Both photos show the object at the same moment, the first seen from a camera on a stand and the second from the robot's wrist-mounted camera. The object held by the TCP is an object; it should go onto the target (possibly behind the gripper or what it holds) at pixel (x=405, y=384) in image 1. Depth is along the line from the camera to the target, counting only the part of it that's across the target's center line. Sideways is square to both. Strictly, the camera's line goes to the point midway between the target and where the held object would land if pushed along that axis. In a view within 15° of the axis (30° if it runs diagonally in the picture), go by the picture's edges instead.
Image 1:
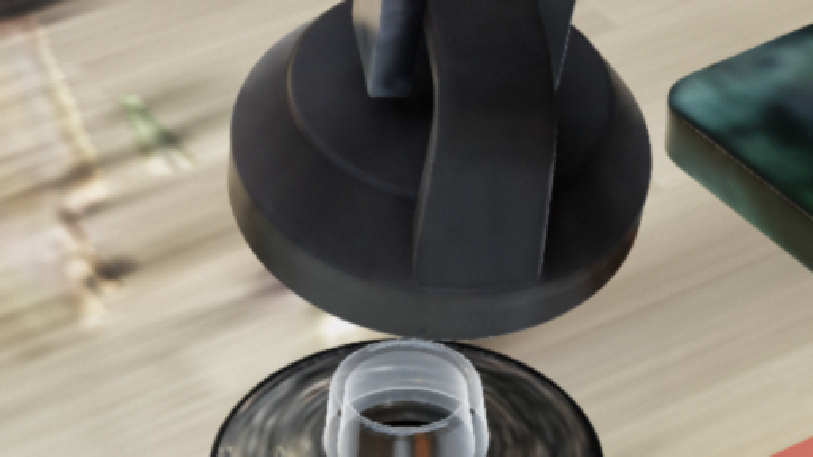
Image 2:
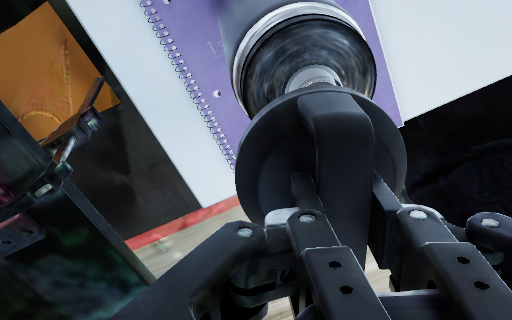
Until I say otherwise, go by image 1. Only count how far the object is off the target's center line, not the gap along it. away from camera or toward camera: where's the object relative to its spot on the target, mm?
away from camera, 18.1 mm

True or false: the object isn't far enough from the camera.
False

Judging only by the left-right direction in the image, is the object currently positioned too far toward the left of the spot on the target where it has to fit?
No

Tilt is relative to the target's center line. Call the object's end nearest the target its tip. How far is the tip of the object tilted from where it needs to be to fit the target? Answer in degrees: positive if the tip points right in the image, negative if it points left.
-6°

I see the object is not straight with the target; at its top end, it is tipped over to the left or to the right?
It is tipped to the right.

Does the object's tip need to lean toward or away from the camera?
It needs to lean toward the camera.

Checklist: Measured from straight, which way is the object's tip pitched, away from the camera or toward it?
The tip is pitched 9° away from the camera.

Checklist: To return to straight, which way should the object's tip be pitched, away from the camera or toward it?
The tip should be pitched 9° toward the camera.
